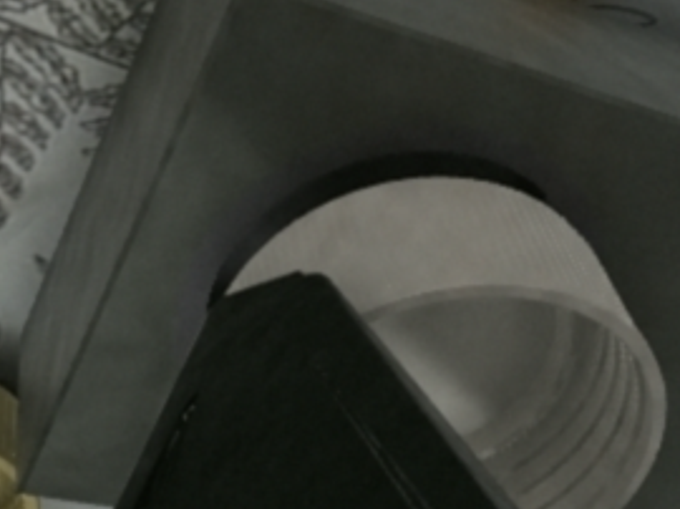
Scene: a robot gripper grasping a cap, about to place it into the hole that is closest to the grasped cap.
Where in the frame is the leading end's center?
[406, 334]
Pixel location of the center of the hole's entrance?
[396, 312]
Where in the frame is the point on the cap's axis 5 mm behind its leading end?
[417, 370]
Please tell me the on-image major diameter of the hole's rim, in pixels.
384
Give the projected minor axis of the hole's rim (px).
285
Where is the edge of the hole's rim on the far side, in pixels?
[441, 435]
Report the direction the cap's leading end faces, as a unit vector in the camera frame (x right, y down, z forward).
[-0.18, -0.53, 0.83]
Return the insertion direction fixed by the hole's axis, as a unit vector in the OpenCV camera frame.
[-0.21, -0.51, 0.83]
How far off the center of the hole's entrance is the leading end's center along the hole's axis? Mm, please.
9 mm
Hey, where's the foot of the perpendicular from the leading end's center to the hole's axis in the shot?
[416, 367]
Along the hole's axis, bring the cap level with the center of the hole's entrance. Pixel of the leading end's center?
[386, 279]
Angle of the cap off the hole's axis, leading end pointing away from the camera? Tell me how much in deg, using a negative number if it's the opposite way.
-0.6
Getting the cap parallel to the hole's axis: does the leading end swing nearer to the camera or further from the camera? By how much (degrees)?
0.6° further
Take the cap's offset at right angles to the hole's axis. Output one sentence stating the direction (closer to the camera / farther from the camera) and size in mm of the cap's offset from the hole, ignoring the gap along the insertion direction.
The cap is 5 mm closer to the camera.
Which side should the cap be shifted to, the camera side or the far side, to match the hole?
The far side, 5 mm.
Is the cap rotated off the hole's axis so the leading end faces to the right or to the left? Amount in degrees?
1.6° right
